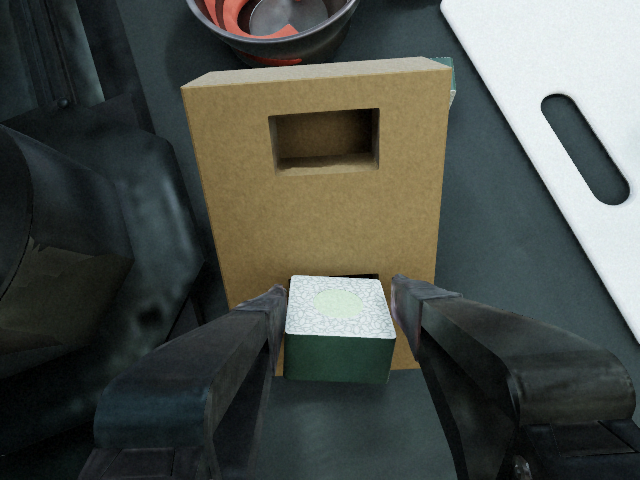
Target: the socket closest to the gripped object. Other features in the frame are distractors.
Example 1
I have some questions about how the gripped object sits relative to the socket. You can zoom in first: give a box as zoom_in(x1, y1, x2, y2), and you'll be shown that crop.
zoom_in(250, 250, 430, 430)
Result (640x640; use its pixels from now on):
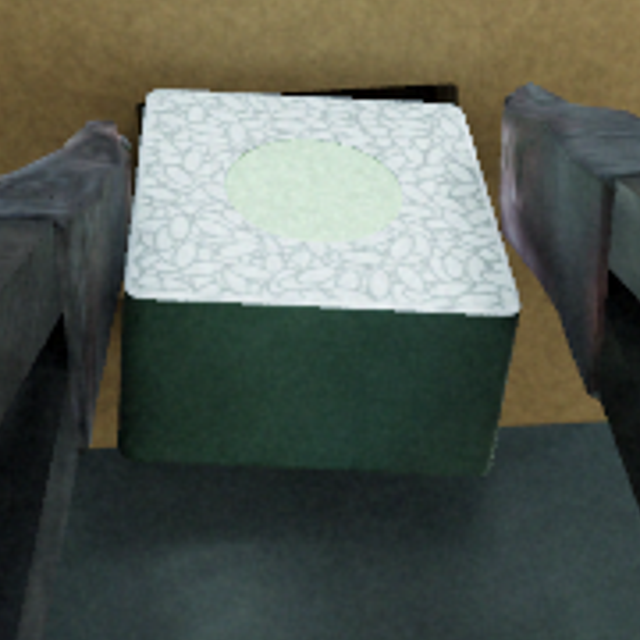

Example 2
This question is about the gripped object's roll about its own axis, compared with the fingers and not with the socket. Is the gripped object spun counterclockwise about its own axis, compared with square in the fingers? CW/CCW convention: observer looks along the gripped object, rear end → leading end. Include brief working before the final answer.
Across its leading end, its midline runs from (144, 162) to (449, 178)
Square in the fingers, that would run from (144, 177) to (451, 163)
So it's rolled about 7° clockwise
Answer: no

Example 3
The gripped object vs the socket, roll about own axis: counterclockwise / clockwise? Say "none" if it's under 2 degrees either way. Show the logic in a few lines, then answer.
Across its leading end, its midline runs from (144, 162) to (449, 178)
Matched to the socket, that would run from (145, 179) to (451, 161)
So it's rolled about 8° clockwise
Answer: clockwise

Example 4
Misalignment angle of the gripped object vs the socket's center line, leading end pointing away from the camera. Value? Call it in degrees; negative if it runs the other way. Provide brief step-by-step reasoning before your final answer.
If it were straight, the gripped object would be seen about 37° from end-on
It's seen about 34° from end-on
Its rear end leans 37 - 34 = 3° toward the camera, so its leading end points away from the camera
Answer: 3

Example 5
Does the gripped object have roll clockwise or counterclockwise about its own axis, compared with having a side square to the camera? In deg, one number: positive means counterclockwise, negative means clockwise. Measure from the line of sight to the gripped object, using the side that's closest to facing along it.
-8

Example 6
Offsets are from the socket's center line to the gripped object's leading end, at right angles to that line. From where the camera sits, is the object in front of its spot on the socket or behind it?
in front

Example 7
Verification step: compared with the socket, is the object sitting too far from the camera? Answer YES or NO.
NO

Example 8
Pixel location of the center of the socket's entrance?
(300, 167)

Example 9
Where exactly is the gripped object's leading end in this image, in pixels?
(297, 170)

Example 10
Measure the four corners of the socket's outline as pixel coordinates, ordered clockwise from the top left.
(135, 101), (457, 82), (456, 230), (153, 247)

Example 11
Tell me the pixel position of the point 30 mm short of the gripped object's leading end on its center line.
(309, 341)

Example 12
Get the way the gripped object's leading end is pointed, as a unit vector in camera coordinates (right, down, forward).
[-0.01, -0.44, 0.90]

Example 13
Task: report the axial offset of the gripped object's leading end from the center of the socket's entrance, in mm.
2.5 mm

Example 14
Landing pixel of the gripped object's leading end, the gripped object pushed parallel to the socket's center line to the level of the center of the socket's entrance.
(296, 157)

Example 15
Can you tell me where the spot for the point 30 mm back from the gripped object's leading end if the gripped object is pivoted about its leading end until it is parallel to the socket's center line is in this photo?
(309, 353)

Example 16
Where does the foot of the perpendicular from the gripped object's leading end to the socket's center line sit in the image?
(301, 180)

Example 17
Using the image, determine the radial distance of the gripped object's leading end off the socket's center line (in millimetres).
1.6 mm
